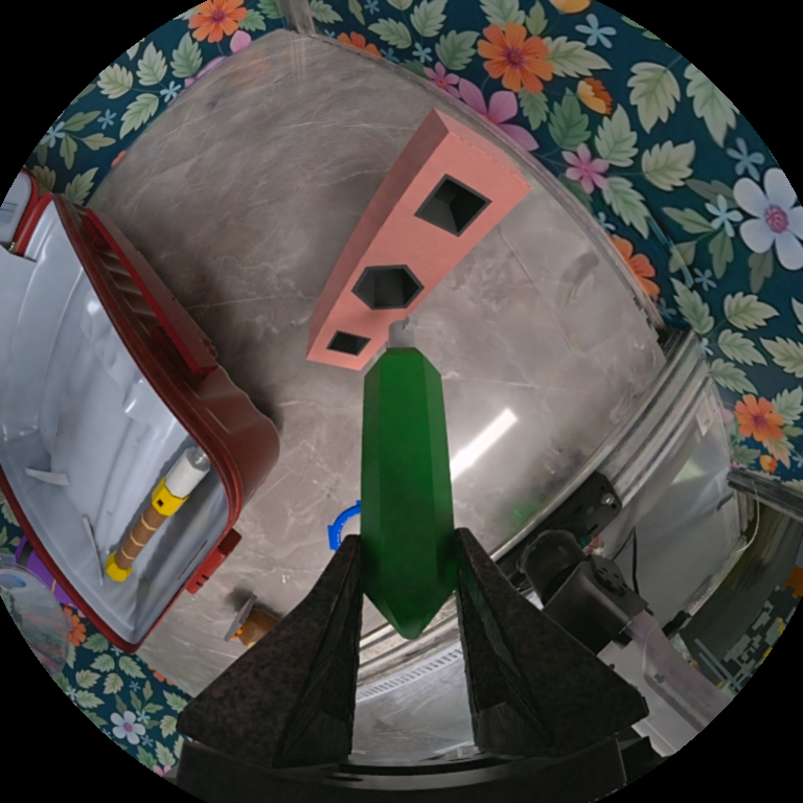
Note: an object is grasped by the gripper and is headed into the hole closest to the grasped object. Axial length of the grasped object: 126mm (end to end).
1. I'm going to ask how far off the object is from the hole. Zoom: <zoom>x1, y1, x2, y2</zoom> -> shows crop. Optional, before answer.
<zoom>140, 250, 540, 650</zoom>
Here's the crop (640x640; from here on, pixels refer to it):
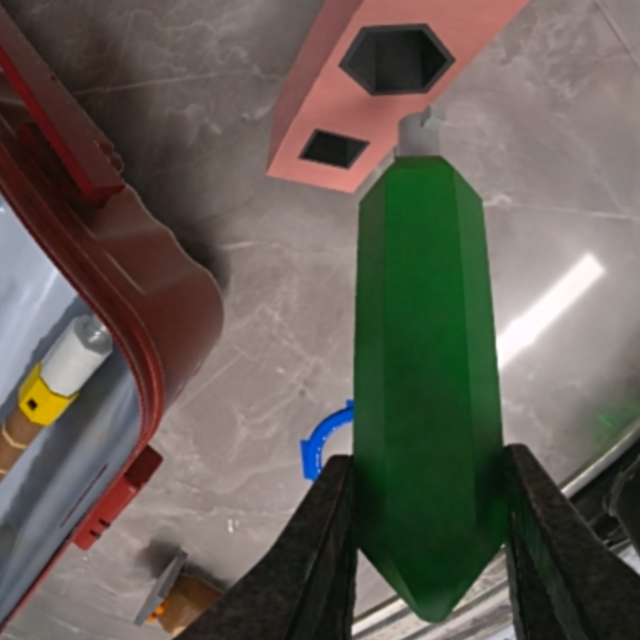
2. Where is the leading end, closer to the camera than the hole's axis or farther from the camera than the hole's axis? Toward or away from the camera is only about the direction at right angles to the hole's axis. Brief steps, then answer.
Leading end at [418, 125], hole at [396, 62]
Gap along the axis ≈ 24.3 mm
Pushed straight in, it lands at [414, 65]
Its miss has a component of 4.3 px farther from the camera
Scale that way ≈ 2.14 px/mm
Offset = 4.3 / 2.14 = 2.0 mm
Answer: Farther
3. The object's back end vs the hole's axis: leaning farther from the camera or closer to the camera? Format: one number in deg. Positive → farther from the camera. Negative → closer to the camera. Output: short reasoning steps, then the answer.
Leading end at [418, 125]
50 mm back along its center line: [423, 284]
If it were straight, that would be at [427, 291]
The difference has a component of 6.4 px closer to the camera
At about 1.26 px/mm, that's 6.4 / 1.26 = 5.1 mm
Its back end leans asin(5.1 / 50) = 6° that way, so its leading end points farther from the camera
Answer: -6
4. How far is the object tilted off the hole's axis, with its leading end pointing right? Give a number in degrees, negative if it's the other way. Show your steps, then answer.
Leading end at [418, 125]
50 mm back along its center line: [423, 284]
If it were straight, that would be at [427, 291]
The difference has a component of 4.3 px left
At about 4.15 px/mm, that's 4.3 / 4.15 = 1.0 mm
Its back end leans asin(1.0 / 50) = 1° that way, so its leading end points right
Answer: 1
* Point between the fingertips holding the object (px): [428, 471]
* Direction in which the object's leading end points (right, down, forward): [-0.02, -0.88, 0.48]
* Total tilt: 6°
